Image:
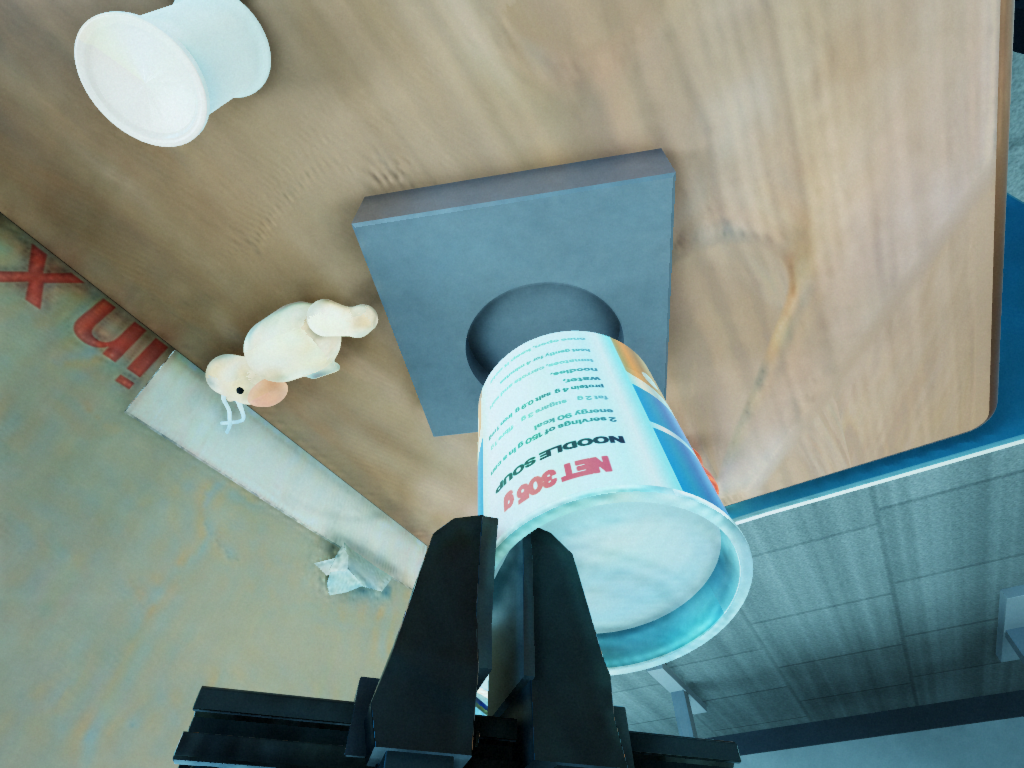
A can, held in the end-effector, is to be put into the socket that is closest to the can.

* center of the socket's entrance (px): [544, 350]
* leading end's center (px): [567, 411]
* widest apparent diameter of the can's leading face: 179 px
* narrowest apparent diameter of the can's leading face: 146 px
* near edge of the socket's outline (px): [537, 282]
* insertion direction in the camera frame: [0.00, -0.67, 0.74]
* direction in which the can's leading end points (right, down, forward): [-0.05, -0.51, 0.86]
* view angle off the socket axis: 39°
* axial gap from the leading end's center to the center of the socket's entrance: 36.2 mm
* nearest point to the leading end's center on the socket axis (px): [549, 413]
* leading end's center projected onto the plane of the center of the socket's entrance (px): [560, 348]

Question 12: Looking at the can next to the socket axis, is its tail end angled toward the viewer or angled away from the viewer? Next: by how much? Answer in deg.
11° toward

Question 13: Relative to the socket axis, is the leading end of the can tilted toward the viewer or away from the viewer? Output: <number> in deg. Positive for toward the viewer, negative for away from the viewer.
-11

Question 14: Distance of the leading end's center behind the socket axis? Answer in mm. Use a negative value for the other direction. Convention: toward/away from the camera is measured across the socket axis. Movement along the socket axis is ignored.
-0.4

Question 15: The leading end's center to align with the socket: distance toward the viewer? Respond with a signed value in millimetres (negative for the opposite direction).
-0.4

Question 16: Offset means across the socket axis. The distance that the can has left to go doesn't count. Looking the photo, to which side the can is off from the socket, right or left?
Right

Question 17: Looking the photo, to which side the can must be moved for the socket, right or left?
Left

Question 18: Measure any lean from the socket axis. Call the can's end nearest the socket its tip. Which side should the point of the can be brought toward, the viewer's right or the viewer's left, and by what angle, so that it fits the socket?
The viewer's right, 4°

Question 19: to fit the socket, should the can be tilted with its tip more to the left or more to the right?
right
